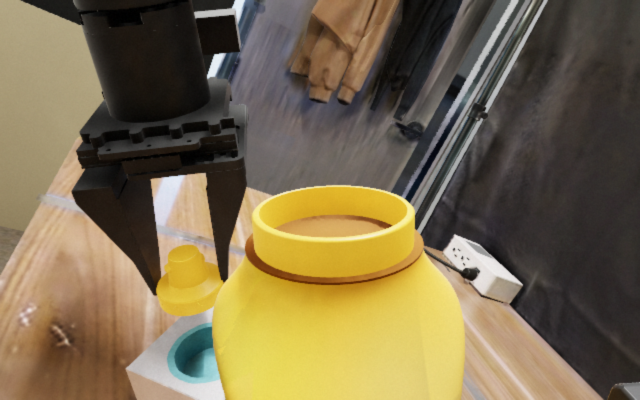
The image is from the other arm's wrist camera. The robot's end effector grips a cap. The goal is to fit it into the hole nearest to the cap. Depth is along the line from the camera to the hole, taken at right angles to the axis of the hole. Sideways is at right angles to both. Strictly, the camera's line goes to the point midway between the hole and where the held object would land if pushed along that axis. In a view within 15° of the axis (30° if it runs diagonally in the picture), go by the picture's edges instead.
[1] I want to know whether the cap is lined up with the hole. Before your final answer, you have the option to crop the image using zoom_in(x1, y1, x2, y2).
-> zoom_in(110, 170, 340, 400)
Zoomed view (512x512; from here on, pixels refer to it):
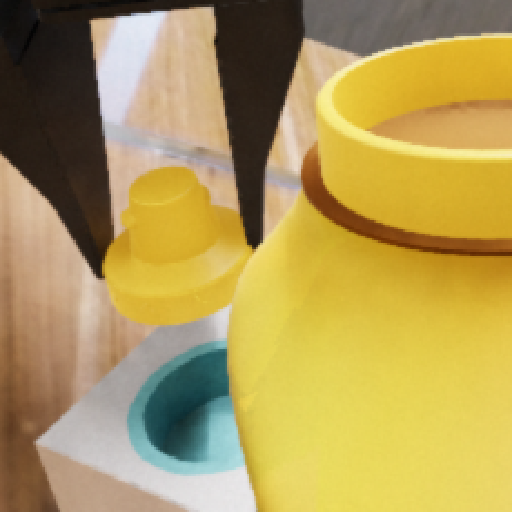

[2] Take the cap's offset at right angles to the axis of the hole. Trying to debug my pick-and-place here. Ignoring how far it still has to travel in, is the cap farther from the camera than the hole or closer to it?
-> Farther

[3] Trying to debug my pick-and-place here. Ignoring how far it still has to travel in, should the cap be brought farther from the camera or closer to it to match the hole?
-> Closer

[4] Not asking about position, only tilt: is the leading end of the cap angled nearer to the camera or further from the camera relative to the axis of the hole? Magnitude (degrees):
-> 0°

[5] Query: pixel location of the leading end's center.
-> (185, 275)

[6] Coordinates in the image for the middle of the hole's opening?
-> (220, 401)

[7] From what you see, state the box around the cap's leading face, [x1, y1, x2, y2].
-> [110, 230, 259, 325]

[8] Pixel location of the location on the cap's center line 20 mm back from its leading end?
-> (170, 216)

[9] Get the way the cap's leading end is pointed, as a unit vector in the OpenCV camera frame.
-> [0.07, 0.88, 0.47]

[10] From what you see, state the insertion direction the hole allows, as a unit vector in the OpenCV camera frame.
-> [0.07, 0.88, 0.47]

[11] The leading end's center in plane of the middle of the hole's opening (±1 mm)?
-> no

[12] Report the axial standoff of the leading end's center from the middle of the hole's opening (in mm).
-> 32

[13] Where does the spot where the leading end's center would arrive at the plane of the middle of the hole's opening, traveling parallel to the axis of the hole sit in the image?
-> (207, 362)
